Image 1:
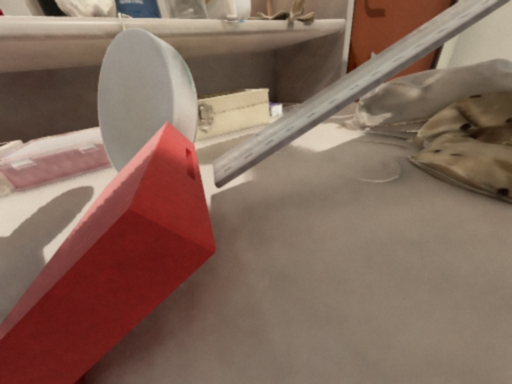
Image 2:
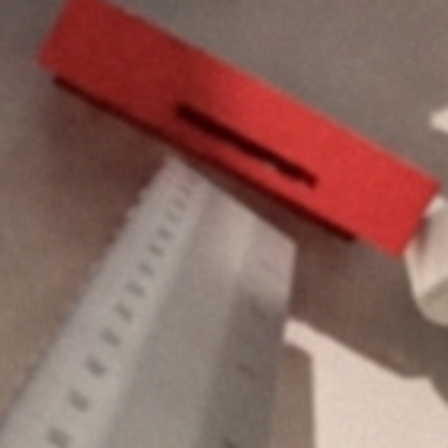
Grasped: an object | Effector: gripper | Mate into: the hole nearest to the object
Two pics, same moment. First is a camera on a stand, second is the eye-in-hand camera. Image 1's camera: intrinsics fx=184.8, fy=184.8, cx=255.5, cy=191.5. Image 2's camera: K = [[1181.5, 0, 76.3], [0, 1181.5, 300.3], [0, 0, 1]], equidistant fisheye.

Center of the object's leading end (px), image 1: [214, 173]
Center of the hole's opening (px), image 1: [189, 161]
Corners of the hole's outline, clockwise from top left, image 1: [185, 147], [191, 152], [195, 181], [187, 175]
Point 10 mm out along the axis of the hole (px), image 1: [206, 143]
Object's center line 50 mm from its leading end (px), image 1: [307, 113]
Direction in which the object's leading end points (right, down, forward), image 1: [-0.84, 0.54, 0.02]
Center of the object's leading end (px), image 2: [229, 203]
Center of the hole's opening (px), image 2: [246, 146]
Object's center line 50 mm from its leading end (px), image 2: [204, 277]
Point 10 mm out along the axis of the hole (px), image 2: [249, 148]
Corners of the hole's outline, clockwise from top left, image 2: [179, 100], [320, 177], [312, 191], [171, 115]
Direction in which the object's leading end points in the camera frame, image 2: [0.21, -0.33, 0.92]
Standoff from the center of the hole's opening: 2.1 mm
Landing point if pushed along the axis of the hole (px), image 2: [229, 202]
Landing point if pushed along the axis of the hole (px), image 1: [210, 176]

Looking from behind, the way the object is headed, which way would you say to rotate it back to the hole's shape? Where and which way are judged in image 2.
Counterclockwise.

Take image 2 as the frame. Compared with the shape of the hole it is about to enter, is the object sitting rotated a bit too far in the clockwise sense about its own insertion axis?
Yes

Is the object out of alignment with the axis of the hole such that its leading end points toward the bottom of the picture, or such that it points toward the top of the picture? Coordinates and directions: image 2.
Up

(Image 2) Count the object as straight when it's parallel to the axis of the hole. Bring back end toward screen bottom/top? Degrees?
Toward screen top, 9°

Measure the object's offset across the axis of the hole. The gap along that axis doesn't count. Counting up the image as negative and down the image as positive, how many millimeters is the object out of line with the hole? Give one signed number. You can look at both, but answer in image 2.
+11.8 mm

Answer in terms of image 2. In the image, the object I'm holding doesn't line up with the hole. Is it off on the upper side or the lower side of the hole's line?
lower

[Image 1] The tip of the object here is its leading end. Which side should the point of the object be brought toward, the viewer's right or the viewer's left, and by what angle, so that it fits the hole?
The viewer's right, 11°

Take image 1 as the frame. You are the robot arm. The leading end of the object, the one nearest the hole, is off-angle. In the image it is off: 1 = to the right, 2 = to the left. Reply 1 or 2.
2
